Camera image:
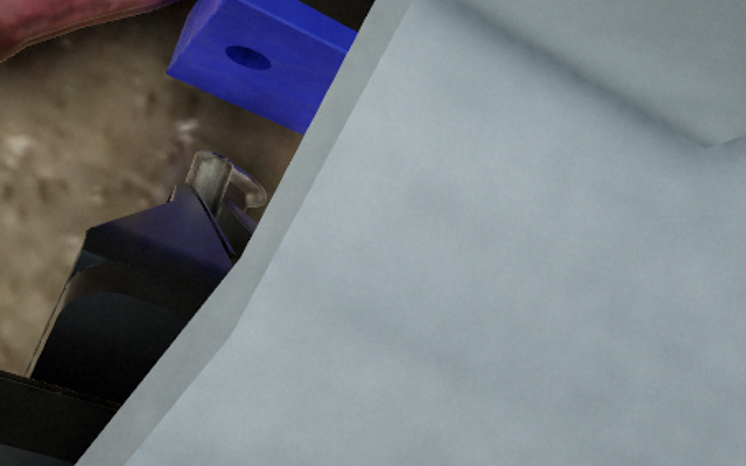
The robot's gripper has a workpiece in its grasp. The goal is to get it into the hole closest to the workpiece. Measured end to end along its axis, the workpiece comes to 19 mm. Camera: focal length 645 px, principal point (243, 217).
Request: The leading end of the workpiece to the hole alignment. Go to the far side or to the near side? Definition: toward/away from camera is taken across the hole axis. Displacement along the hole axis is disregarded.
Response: near side
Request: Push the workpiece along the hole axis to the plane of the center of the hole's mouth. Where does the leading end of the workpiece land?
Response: (247, 68)
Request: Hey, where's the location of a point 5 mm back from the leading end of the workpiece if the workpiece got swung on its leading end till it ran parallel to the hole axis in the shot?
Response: (209, 176)
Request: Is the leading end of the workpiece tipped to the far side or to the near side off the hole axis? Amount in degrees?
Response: 0 deg
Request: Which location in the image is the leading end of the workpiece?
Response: (215, 157)
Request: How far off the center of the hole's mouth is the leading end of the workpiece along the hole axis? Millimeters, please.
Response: 24.5 mm
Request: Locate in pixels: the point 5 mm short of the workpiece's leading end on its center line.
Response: (209, 176)
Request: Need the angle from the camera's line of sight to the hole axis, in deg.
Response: 68 deg
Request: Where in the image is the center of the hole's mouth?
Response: (248, 58)
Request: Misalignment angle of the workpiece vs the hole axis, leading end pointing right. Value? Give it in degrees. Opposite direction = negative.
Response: 1
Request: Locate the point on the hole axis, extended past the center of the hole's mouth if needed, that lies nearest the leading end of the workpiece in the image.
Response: (215, 150)
